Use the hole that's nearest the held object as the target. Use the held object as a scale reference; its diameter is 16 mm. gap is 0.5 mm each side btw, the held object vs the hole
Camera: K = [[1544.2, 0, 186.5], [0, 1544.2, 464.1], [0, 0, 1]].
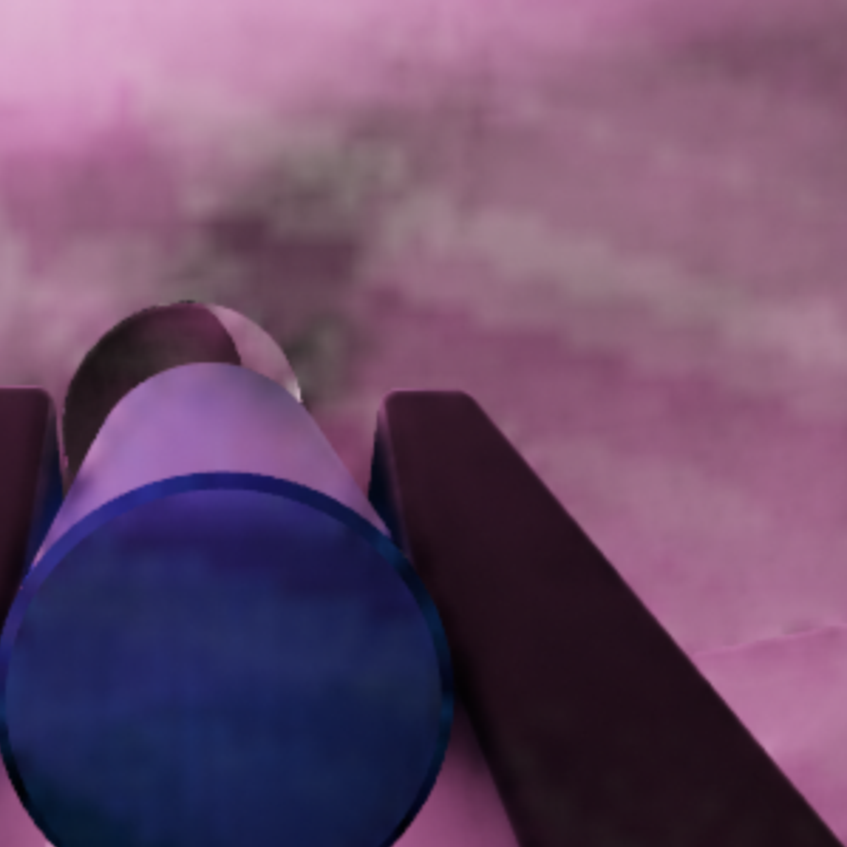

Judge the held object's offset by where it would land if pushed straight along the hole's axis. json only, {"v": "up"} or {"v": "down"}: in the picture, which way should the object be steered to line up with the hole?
{"v": "up"}
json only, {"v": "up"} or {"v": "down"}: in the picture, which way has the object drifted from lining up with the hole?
{"v": "down"}
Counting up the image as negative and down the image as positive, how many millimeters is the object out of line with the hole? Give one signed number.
+2.6 mm
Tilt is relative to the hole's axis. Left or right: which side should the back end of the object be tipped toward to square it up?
Right
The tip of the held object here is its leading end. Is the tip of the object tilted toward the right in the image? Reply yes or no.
yes
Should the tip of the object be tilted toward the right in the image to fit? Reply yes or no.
no
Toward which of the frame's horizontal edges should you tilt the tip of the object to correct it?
Toward the top edge
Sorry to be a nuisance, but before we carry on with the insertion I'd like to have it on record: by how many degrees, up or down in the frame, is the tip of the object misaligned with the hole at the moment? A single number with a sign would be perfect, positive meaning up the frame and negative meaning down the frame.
-4°
